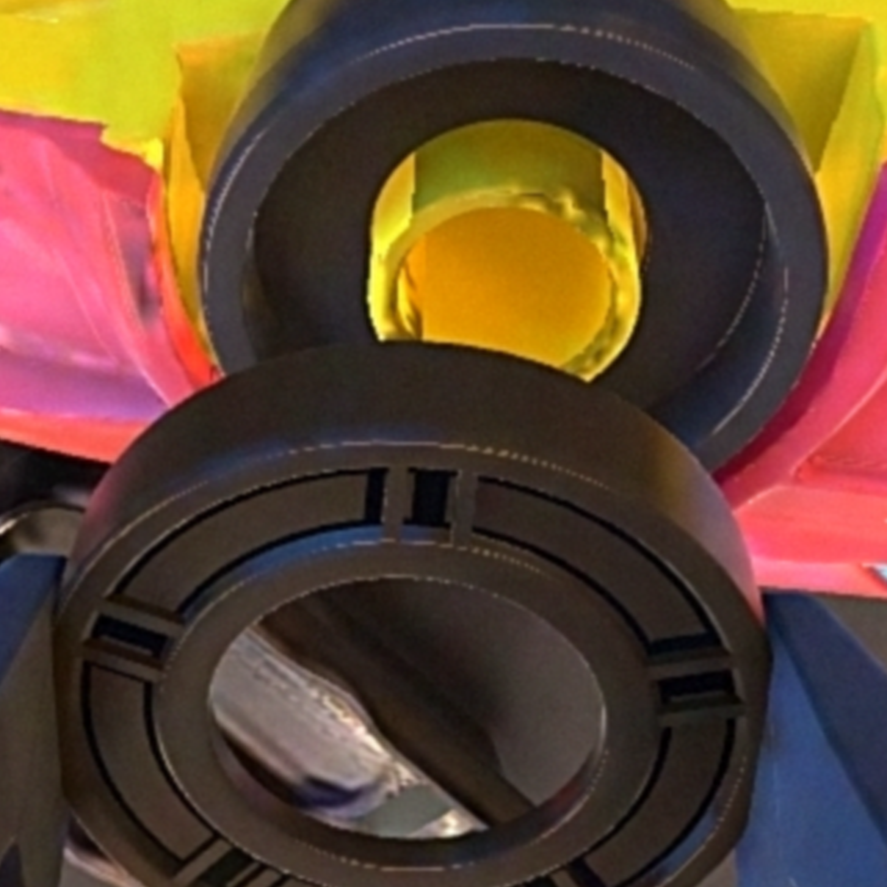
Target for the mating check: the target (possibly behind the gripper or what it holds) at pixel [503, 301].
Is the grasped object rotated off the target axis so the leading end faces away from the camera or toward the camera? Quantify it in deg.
Away, 1°

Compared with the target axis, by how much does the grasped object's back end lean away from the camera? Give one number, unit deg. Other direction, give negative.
-1

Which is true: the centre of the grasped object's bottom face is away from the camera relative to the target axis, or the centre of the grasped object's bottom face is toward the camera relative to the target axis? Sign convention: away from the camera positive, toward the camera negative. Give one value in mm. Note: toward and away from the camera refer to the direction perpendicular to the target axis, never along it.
-5.2

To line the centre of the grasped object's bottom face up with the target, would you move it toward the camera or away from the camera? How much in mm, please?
Away, 5.2 mm

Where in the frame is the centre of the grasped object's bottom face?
[410, 617]

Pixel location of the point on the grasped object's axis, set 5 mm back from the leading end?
[407, 683]

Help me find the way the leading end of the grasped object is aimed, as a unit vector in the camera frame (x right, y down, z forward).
[0.05, -0.49, 0.87]

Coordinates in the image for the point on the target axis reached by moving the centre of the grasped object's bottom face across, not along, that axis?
[512, 685]

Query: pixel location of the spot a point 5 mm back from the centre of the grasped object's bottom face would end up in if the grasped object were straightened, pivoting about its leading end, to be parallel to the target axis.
[407, 684]

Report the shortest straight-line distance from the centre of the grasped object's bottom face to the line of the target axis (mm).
7.8 mm
